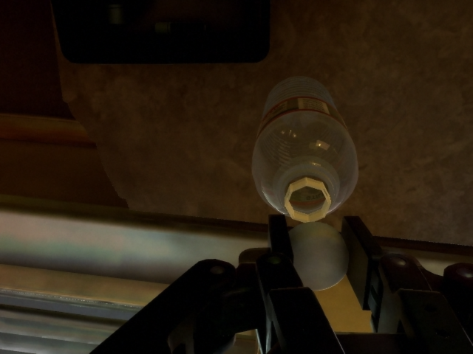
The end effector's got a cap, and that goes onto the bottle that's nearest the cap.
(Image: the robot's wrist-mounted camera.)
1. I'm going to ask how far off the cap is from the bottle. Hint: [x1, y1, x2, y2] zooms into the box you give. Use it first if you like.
[250, 170, 420, 340]
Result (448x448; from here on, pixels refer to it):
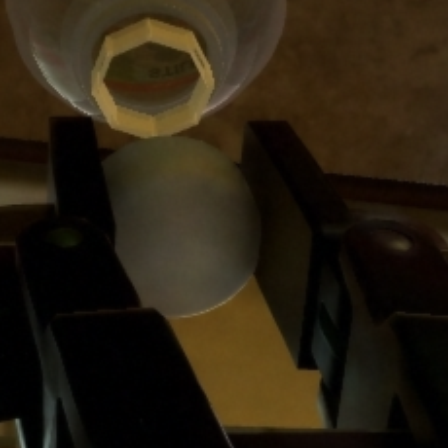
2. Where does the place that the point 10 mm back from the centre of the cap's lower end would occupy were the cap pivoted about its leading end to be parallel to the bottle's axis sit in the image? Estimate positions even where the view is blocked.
(168, 249)
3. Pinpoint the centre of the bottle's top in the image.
(152, 88)
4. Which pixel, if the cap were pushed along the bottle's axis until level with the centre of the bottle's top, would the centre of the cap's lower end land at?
(155, 118)
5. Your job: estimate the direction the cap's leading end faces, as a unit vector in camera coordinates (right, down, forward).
[0.03, -0.32, 0.95]
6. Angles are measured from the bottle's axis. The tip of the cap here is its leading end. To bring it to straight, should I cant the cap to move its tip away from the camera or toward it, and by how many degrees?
Tip toward the camera, 5°
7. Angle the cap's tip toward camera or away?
toward
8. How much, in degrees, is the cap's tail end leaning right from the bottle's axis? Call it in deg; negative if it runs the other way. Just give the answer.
6
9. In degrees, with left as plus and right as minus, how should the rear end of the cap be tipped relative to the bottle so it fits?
+6°
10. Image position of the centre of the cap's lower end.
(164, 212)
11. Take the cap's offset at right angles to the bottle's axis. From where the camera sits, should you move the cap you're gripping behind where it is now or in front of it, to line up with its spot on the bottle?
In front
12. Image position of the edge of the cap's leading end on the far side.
(172, 285)
